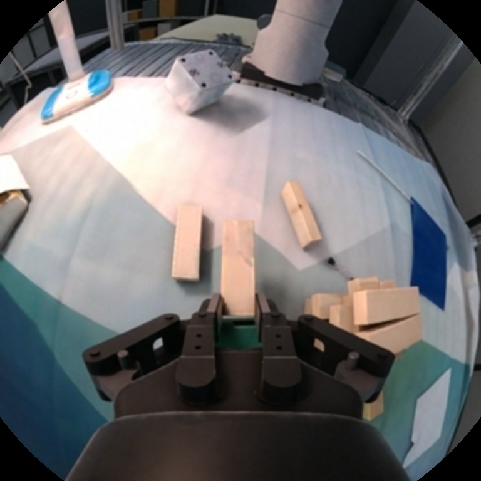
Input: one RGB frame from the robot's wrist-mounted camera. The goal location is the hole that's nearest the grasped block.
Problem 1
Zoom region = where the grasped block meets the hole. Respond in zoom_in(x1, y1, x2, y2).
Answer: zoom_in(130, 190, 320, 380)
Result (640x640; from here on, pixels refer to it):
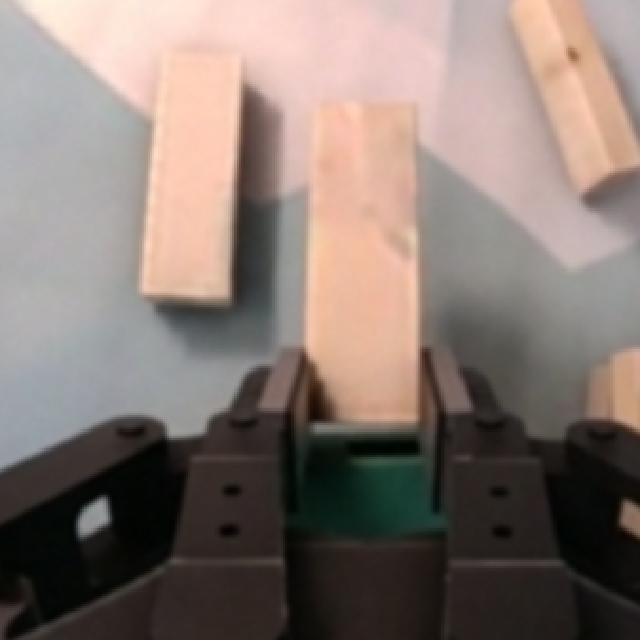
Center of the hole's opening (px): [404, 447]
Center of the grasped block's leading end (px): [364, 423]
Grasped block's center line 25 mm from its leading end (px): [365, 314]
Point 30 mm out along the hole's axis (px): [407, 319]
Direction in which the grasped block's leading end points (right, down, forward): [-0.01, 0.94, -0.35]
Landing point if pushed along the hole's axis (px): [364, 450]
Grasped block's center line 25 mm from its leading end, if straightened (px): [367, 313]
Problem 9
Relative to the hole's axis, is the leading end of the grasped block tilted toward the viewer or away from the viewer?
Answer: Toward
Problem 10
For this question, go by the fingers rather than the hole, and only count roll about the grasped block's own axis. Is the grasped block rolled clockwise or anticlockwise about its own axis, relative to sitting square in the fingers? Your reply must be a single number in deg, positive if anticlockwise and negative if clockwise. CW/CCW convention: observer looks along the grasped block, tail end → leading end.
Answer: -5
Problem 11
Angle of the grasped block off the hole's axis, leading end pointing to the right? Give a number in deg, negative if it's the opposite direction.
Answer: +1
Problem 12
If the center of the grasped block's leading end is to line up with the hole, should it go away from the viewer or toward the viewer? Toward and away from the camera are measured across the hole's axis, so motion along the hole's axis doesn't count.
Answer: Away
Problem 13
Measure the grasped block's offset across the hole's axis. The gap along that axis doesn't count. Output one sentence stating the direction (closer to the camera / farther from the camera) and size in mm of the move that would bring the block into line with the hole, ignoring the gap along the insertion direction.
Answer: Move it 3.6 mm farther from the camera.
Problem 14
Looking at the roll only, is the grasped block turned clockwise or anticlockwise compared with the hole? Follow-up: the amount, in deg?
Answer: 13 degrees clockwise
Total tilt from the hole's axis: 11 degrees
